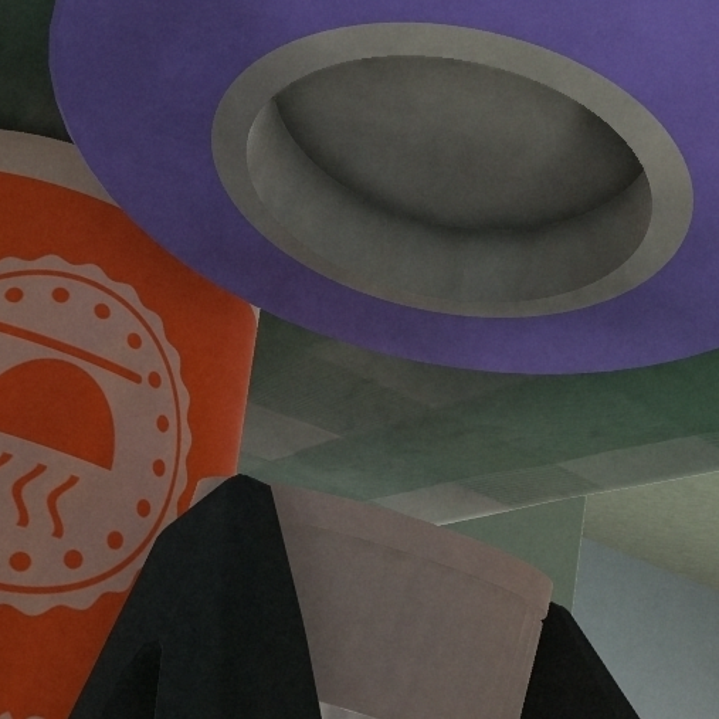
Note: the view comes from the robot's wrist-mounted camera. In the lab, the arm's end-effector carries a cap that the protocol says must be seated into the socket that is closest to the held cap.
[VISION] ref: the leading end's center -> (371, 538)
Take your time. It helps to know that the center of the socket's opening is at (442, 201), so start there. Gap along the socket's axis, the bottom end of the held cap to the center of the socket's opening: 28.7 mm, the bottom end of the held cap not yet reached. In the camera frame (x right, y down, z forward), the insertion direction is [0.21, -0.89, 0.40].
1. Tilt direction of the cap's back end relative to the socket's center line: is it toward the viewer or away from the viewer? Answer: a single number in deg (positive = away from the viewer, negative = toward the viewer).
+5
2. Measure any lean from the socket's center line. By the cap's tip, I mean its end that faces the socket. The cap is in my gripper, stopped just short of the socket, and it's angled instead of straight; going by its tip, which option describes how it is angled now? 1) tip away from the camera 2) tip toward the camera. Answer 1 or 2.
2
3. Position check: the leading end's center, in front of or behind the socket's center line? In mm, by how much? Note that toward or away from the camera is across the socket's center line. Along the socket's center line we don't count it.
20.8 mm behind
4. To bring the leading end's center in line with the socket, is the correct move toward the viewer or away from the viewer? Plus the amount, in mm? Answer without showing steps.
20.8 mm toward
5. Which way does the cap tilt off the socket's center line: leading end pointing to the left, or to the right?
right
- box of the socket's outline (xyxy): [246, 56, 651, 302]
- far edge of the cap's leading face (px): (367, 561)
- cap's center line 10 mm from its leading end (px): (345, 634)
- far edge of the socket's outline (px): (422, 295)
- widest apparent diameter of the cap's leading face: 370 px
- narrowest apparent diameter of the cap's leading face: 56 px
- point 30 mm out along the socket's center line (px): (378, 496)
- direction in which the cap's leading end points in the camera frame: [0.27, -0.91, 0.31]
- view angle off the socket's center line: 56°
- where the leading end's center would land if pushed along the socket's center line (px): (422, 301)
